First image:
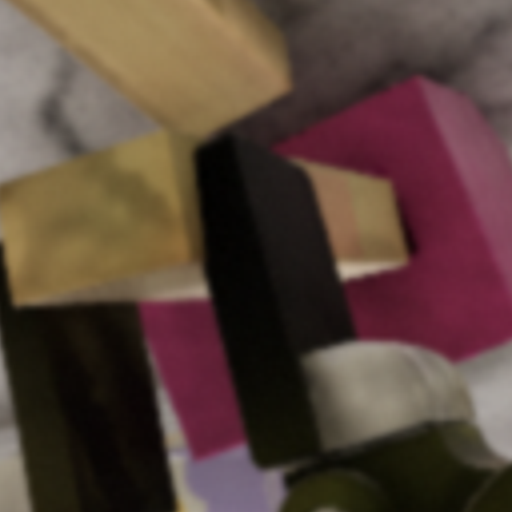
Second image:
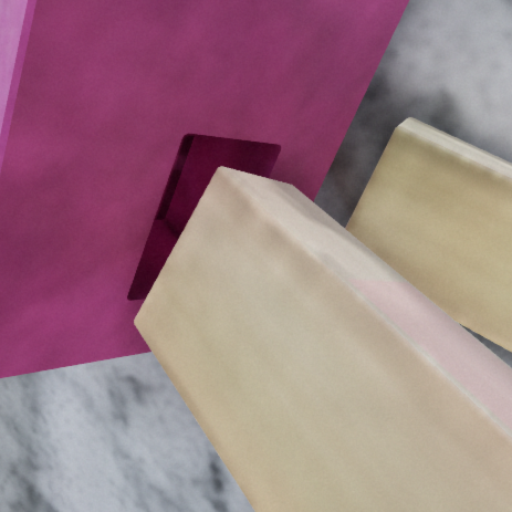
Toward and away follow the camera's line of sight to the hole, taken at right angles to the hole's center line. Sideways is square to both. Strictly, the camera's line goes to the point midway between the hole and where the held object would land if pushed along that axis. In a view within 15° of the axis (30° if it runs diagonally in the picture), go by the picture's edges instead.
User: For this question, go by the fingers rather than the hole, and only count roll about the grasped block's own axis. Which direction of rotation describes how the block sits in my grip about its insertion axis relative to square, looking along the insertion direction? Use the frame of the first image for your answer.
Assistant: Clockwise
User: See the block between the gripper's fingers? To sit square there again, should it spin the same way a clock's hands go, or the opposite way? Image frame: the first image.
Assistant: It should spin the opposite way to a clock's hands, by 7°.
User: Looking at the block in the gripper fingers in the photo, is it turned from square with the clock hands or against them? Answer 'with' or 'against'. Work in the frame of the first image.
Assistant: with
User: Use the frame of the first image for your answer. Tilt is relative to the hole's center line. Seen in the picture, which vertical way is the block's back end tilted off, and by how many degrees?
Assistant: Up, 3°
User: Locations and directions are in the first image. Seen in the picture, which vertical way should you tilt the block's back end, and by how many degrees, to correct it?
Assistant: Down, 3°
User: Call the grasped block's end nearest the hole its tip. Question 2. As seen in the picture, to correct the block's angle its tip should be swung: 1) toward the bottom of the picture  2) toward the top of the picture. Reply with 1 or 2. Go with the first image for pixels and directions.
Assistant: 2
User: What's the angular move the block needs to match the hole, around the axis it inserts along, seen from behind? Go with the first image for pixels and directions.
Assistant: 10 degrees counterclockwise
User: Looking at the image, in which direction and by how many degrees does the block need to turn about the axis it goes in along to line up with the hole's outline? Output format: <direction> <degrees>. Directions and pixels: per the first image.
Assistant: counterclockwise 10
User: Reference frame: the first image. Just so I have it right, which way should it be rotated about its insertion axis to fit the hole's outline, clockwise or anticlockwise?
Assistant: Anticlockwise
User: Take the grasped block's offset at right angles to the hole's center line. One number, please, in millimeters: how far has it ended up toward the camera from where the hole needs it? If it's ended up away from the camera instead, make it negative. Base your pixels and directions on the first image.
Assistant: +1.6 mm
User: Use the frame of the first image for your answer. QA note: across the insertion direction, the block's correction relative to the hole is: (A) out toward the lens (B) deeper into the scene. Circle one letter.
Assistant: B
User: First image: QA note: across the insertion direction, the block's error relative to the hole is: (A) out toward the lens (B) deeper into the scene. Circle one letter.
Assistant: A
